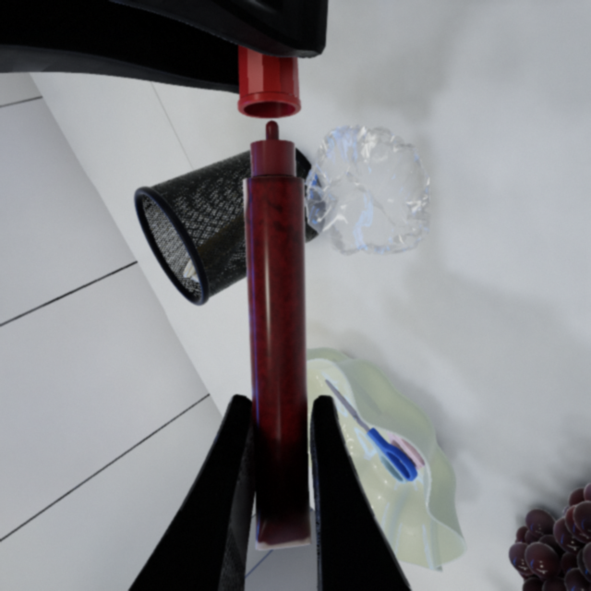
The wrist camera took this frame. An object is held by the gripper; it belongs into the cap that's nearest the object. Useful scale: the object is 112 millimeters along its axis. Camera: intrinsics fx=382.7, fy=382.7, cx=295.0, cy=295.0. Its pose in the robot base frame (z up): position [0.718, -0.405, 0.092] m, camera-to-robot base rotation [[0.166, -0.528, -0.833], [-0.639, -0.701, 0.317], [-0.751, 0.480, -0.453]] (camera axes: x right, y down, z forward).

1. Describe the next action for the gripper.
It's lined up and straight, so slide it straight in.
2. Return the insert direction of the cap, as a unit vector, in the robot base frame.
[0.66, 0.65, -0.37]
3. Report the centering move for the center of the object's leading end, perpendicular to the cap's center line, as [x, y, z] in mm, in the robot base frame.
[0.0, 0.2, 0.4]
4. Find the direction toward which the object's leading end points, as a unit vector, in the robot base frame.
[0.66, 0.65, -0.38]
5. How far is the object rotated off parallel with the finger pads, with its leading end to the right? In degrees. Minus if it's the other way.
-1
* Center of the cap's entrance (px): (269, 110)
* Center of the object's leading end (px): (272, 120)
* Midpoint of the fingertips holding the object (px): (283, 419)
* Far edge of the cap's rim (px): (270, 117)
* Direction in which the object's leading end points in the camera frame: [-0.02, -0.99, -0.17]
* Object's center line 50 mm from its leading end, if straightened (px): (279, 330)
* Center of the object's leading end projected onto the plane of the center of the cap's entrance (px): (271, 110)
